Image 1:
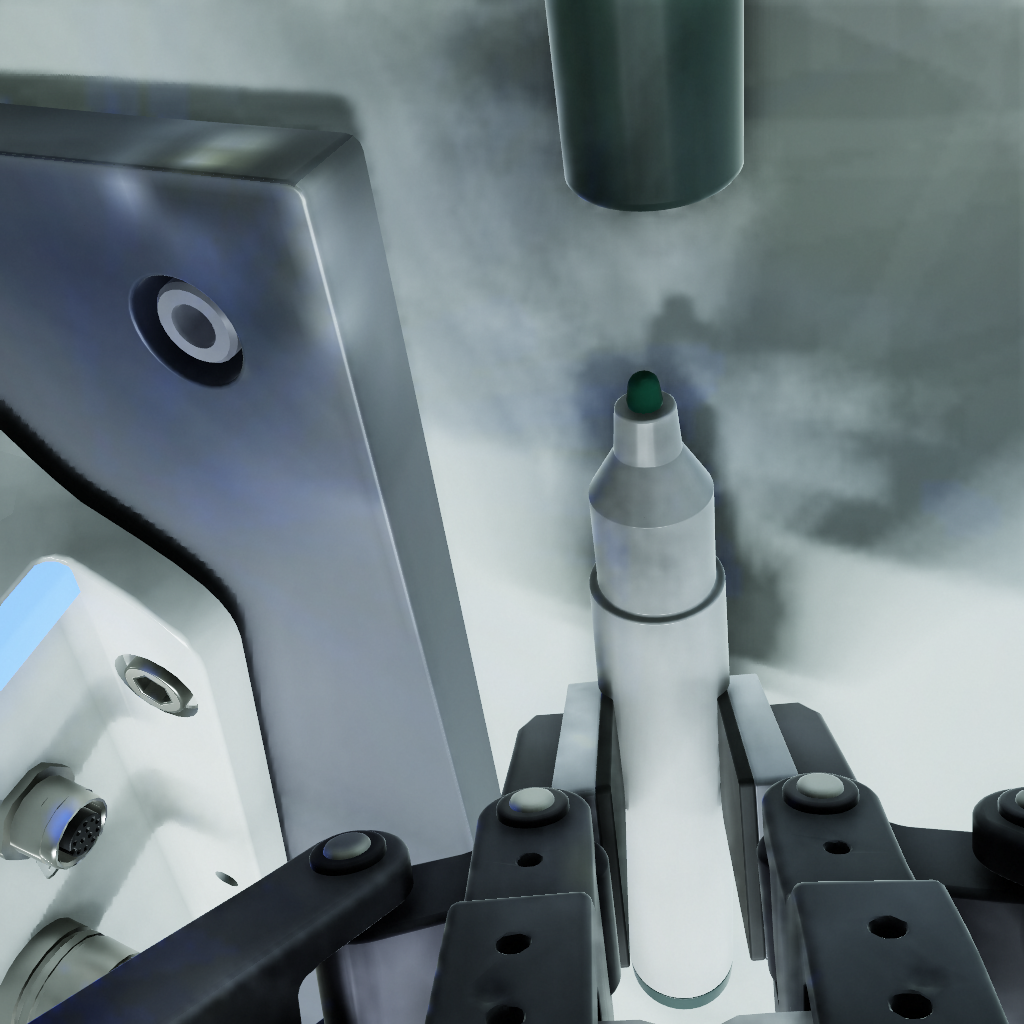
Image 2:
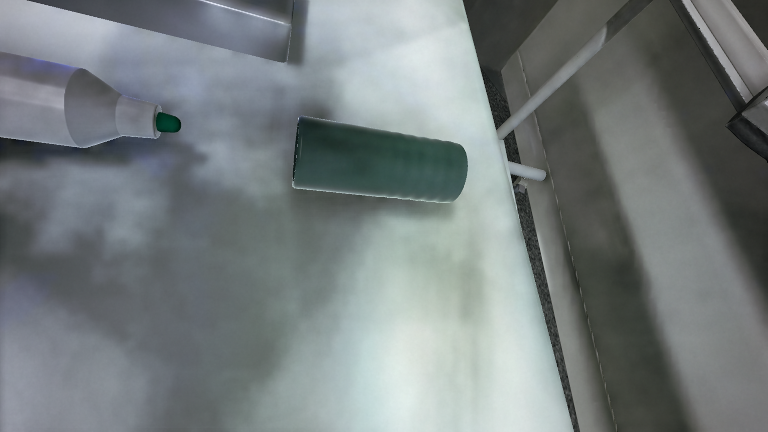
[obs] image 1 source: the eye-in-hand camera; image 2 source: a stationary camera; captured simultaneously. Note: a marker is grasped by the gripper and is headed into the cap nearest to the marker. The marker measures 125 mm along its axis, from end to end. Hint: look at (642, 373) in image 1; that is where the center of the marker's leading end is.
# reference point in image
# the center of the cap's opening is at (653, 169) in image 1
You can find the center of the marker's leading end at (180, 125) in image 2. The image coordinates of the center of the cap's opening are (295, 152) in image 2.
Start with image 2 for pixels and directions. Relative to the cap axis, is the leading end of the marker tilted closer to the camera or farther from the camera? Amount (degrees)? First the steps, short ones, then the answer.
Leading end at (180, 125)
20 mm back along its center line: (58, 104)
If it were straight, that would be at (63, 108)
The difference has a component of 5.3 px closer to the camera
At about 3.43 px/mm, that's 5.3 / 3.43 = 1.5 mm
Its back end leans asin(1.5 / 20) = 4° that way, so its leading end points farther from the camera
So: 4° farther

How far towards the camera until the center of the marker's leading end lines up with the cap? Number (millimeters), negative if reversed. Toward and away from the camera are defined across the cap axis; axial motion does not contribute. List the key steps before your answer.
Image 2: leading end at (180, 125), cap at (295, 152)
Image 1: leading end at (642, 373), cap at (653, 169)
Let g be the gap along the axis, d the offset away from image 2's camera, and s the offset downward in image 2
s ≈ -2.3 mm
In image 2 it looks 24.0 mm out along the axis: 1.0 g + 0.04 d = 24.0
In image 1 it looks 21.5 mm out along the axis: 0.9 g - 0.42 d - 0.12 s = 21.5
Solving: g = 24.0 mm, d = 0.8 mm
So: 0.8

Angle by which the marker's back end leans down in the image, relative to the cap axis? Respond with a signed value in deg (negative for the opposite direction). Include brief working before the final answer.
Leading end at (180, 125)
20 mm back along its center line: (58, 104)
If it were straight, that would be at (63, 108)
The difference has a component of 2.7 px up in the image
At about 5.38 px/mm, that's 2.7 / 5.38 = 0.5 mm
Its back end leans asin(0.5 / 20) = 1° that way, so its leading end points down in the image
So: -1
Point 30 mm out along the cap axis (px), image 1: (666, 415)
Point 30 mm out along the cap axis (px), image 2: (146, 131)
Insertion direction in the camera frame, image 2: [0.95, 0.08, 0.32]
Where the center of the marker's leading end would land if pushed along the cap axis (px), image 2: (296, 142)
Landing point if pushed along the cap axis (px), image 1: (628, 171)
